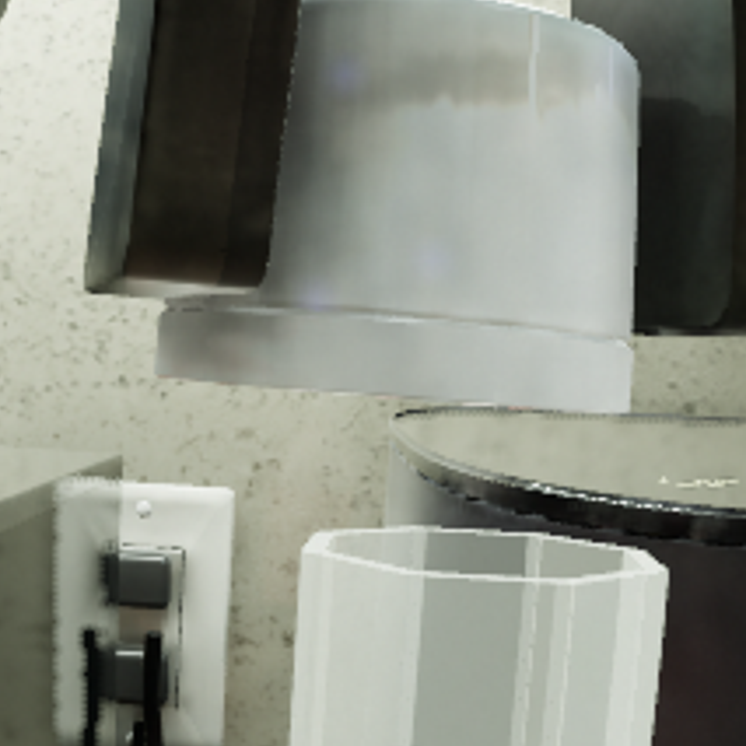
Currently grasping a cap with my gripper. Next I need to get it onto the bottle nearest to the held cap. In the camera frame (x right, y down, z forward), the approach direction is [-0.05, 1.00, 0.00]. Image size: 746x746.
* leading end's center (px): (391, 396)
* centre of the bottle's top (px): (485, 551)
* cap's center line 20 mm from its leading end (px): (412, 95)
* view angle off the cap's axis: 89°
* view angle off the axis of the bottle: 82°
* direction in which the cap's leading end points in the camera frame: [-0.08, 1.00, 0.01]
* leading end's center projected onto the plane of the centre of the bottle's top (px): (382, 549)
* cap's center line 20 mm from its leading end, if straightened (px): (406, 95)

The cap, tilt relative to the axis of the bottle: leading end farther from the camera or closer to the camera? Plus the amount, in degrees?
0°

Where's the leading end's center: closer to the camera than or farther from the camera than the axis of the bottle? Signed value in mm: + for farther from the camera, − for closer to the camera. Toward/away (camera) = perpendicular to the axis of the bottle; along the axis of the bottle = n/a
-1.8
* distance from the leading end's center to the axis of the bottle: 7.0 mm
